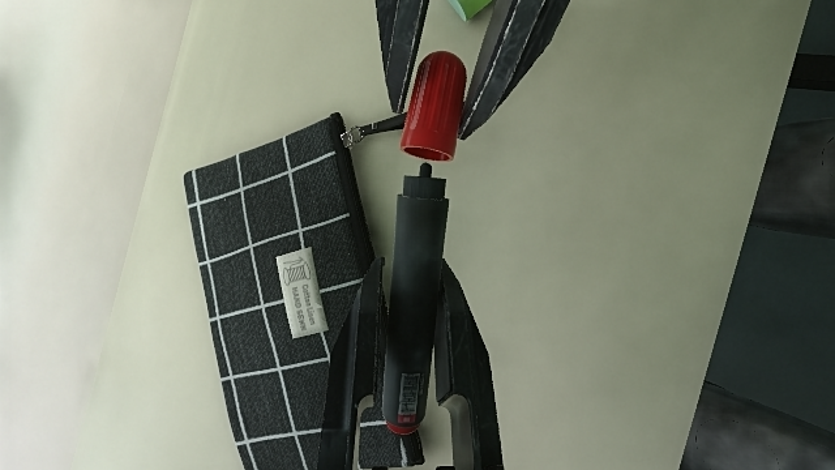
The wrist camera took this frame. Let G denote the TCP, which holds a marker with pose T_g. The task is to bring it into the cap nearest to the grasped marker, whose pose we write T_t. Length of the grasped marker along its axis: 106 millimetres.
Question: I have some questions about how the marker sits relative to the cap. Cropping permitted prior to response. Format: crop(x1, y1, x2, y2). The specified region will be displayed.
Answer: crop(280, 70, 500, 290)
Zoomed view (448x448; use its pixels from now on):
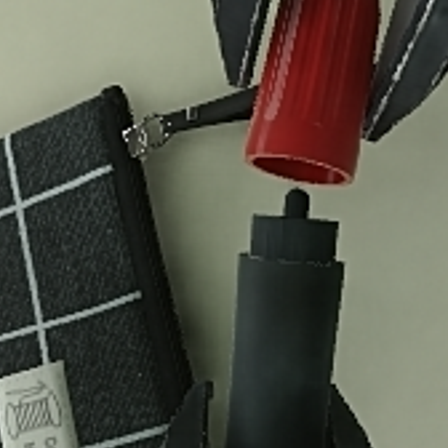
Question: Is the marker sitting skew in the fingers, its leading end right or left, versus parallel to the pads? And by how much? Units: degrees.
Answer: 1° right
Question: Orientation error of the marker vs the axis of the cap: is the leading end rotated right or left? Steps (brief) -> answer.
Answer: Leading end at (298, 187)
30 mm back along its center line: (282, 355)
If it were straight, that would be at (264, 357)
The difference has a component of 17.8 px right
At about 5.62 px/mm, that's 17.8 / 5.62 = 3.2 mm
Its tail end leans asin(3.2 / 30) = 6° that way, so its leading end points left
So: left
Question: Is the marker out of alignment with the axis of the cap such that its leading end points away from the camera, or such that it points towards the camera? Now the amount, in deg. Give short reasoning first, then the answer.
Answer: If it were straight, the marker would be seen about 79° from end-on
It's seen about 89° from end-on
Its tail end leans 89 - 79 = 10° away from the camera, so its leading end points towards the camera
So: 10° towards
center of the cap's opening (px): (298, 170)
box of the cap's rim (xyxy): [251, 156, 345, 184]
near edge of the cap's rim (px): (300, 159)
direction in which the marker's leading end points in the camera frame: [0.09, -0.98, -0.19]
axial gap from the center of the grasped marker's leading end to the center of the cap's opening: 2.8 mm
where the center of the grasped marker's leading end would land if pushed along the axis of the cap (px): (301, 171)
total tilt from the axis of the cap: 12°
